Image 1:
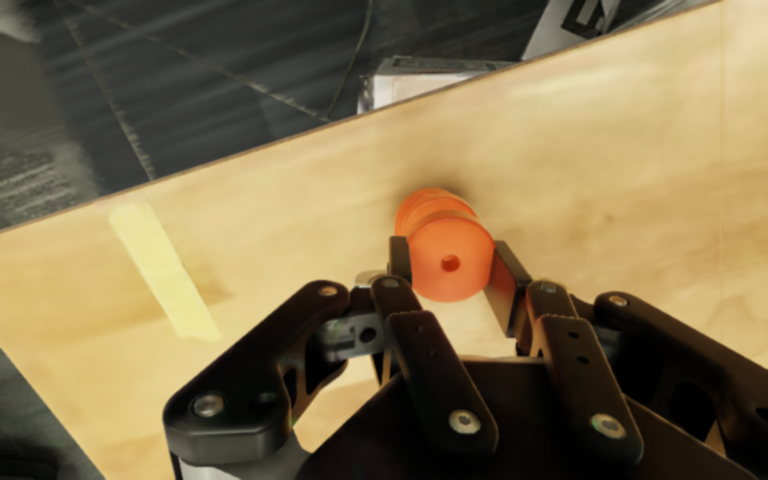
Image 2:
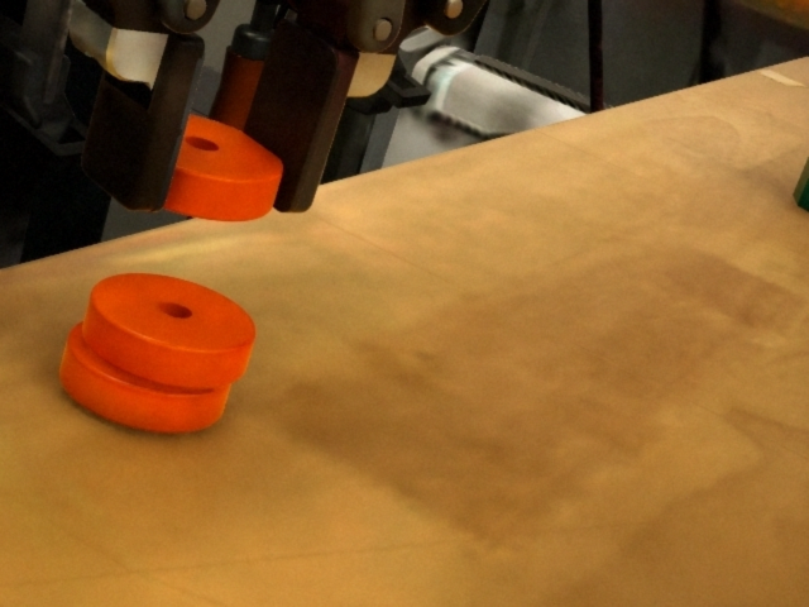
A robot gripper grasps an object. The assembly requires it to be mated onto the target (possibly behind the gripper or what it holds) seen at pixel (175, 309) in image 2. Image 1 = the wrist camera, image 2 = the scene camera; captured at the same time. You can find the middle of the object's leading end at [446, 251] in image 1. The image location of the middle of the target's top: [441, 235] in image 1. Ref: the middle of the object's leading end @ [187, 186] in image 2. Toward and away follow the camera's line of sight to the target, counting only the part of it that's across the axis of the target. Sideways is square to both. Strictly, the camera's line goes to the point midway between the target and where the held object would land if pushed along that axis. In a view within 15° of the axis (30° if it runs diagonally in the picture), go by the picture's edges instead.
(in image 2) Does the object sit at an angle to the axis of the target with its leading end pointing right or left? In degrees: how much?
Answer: 0 deg
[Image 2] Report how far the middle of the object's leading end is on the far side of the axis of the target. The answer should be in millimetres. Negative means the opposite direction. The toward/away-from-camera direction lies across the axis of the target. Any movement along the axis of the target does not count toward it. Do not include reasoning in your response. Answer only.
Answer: +1.6
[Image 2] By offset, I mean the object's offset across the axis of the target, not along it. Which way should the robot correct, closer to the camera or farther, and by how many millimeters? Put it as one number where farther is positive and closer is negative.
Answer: -1.6 mm
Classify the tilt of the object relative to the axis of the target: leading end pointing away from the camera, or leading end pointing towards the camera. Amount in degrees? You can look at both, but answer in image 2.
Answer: away, 1 deg
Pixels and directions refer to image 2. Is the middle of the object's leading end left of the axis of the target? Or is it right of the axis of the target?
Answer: left
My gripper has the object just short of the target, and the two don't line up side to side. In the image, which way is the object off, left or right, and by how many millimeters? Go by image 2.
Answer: Left, 4.3 mm
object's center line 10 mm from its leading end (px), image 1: [449, 262]
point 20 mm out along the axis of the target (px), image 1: [448, 252]
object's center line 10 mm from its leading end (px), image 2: [199, 143]
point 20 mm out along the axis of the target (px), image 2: [198, 226]
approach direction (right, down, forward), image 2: [-0.29, 0.89, 0.36]
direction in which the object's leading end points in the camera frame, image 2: [-0.30, 0.88, 0.37]
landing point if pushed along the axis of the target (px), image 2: [156, 301]
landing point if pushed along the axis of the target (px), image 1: [437, 227]
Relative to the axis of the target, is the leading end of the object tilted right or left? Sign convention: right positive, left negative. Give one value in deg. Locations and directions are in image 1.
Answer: +1
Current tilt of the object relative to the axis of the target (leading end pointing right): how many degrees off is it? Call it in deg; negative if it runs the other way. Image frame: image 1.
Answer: +1
